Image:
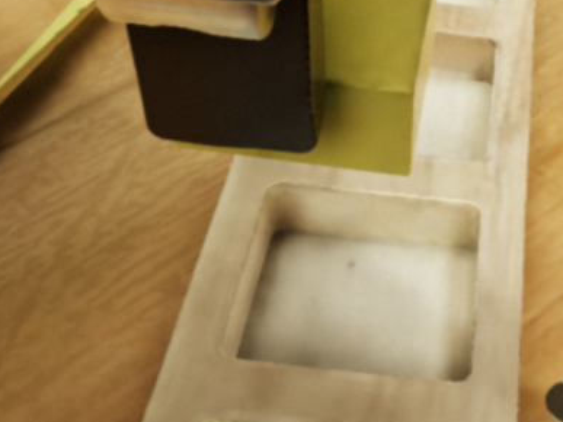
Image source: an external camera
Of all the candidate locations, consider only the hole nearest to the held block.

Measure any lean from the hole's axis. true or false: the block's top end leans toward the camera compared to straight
true
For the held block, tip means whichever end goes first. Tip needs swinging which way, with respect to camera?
Toward the camera.
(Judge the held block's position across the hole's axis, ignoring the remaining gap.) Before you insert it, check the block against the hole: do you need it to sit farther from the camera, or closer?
Closer
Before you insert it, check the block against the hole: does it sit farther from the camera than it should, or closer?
Farther
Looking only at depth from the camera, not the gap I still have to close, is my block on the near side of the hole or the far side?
It's on the far side.
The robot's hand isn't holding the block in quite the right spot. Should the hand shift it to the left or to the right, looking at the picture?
It should shift it to the right.
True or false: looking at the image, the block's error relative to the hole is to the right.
False
